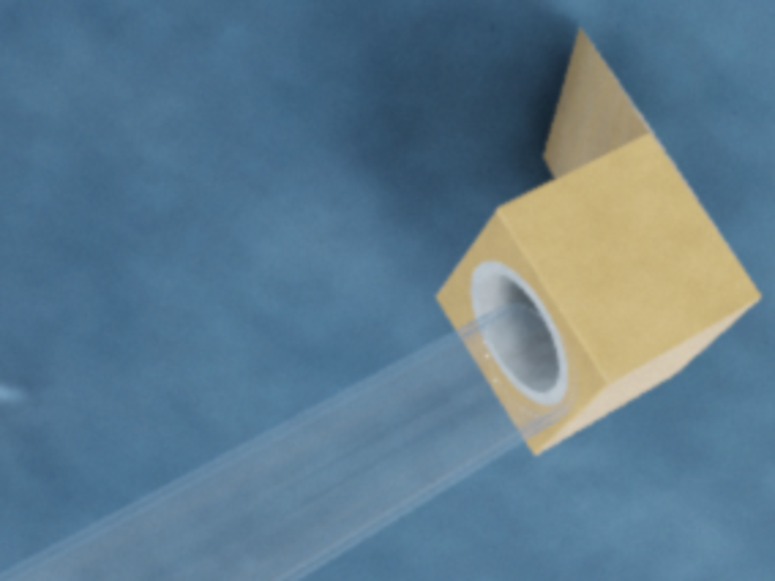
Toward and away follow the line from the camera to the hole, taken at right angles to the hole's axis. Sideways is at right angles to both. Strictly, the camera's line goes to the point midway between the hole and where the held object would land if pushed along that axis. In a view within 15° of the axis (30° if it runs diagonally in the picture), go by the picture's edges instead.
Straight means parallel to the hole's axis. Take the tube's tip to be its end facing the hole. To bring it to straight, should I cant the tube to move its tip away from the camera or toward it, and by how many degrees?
Tip toward the camera, 14°
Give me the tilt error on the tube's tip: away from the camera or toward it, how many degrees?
Away from the camera, 14°
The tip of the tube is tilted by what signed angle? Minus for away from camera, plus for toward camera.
-14°
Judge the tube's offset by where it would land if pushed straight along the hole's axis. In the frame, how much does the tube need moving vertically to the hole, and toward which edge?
4.9 mm, toward the top edge
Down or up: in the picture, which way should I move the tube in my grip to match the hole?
up
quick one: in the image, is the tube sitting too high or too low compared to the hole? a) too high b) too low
b
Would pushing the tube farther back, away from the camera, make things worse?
No
